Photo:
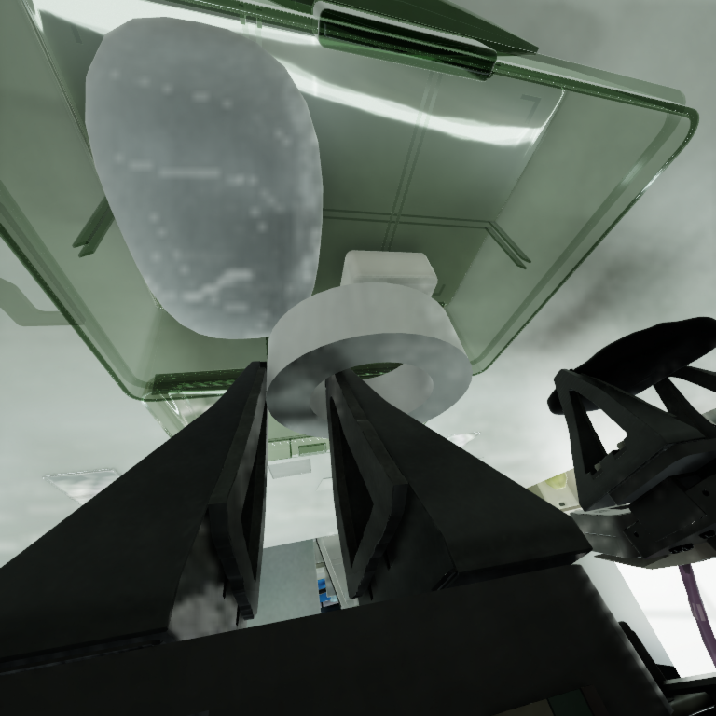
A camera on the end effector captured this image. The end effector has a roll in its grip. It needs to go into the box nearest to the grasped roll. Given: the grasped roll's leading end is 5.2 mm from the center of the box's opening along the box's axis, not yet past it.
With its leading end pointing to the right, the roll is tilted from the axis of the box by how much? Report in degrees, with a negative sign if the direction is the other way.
2
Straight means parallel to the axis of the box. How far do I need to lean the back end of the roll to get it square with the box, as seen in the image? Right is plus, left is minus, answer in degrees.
2°
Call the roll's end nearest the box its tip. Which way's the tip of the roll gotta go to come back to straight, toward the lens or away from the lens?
Toward
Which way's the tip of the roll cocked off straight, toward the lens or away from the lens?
Away
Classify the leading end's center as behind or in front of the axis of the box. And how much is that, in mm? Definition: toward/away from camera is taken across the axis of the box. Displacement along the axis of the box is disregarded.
Behind, 24.2 mm
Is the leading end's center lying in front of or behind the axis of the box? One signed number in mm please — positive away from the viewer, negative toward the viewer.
24.2
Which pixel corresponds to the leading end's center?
[362, 350]
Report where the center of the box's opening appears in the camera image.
[355, 292]
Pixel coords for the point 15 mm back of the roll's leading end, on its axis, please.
[369, 383]
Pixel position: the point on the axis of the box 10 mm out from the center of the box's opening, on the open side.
[361, 315]
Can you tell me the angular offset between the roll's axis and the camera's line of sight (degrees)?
51°
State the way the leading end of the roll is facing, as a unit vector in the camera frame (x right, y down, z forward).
[-0.15, -0.77, 0.62]
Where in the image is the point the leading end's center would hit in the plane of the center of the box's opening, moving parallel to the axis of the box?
[359, 339]
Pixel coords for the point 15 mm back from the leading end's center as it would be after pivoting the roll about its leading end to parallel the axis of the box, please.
[371, 384]
